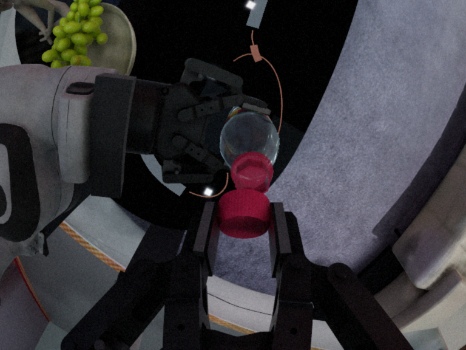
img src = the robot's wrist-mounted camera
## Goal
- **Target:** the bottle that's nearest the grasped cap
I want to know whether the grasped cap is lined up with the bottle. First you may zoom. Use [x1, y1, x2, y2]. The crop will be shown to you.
[200, 150, 300, 250]
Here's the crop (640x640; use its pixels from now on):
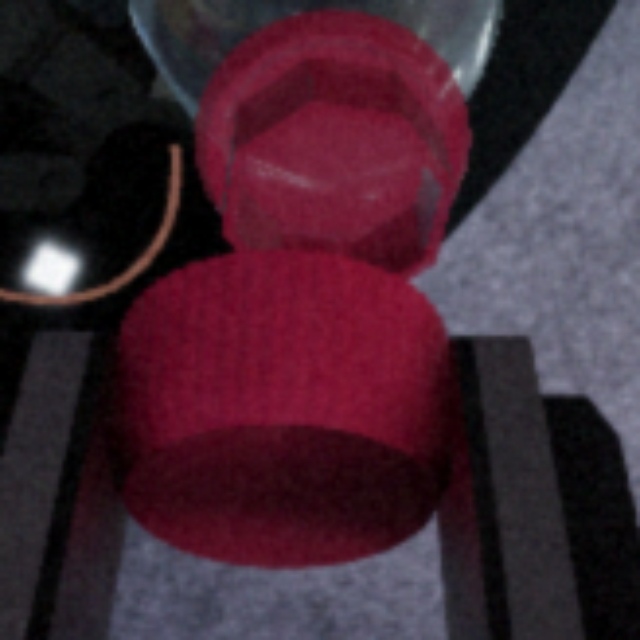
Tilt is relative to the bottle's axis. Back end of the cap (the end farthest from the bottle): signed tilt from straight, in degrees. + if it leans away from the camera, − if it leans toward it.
22°
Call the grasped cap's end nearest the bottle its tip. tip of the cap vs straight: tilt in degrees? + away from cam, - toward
-22°
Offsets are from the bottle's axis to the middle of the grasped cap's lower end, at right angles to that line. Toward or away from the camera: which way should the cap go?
Toward the camera
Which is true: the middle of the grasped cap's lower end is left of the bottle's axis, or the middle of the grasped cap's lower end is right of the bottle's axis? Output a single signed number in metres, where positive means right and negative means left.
-0.005
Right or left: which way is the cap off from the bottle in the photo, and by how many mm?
Left, 5 mm
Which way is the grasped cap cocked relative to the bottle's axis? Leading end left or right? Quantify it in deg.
right, 1°
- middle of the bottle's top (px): (336, 210)
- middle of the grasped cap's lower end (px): (283, 349)
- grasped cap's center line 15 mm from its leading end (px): (280, 493)
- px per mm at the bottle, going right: 9.6
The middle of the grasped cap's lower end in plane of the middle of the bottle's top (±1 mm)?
no
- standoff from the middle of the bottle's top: 0.021 m
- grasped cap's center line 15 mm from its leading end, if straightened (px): (281, 449)
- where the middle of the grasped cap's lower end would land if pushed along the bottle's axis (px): (285, 237)
